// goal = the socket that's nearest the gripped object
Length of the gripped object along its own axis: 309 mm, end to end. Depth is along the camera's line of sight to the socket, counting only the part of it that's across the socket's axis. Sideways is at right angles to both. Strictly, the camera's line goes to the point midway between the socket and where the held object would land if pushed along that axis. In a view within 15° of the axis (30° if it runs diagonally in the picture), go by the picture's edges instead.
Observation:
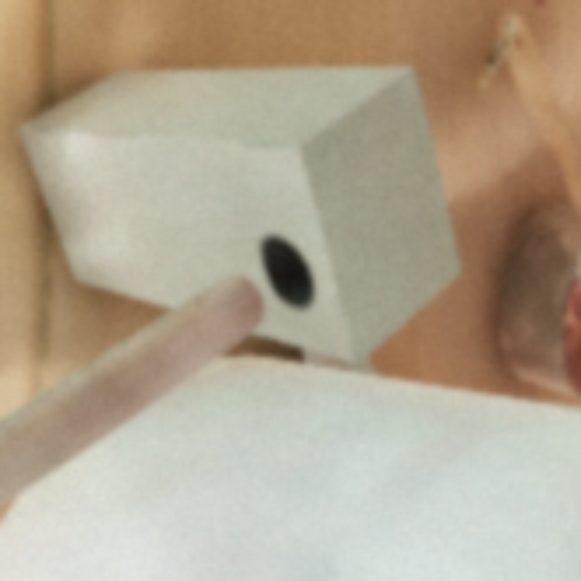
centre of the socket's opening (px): (286, 272)
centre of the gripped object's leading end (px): (249, 295)
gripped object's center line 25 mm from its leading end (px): (155, 363)
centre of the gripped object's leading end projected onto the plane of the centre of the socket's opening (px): (284, 269)
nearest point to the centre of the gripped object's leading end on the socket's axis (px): (251, 298)
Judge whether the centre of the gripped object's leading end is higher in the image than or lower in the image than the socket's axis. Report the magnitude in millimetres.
0.6 mm higher
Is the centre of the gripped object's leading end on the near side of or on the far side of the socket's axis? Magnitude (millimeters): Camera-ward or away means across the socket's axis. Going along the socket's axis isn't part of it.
0.0 mm
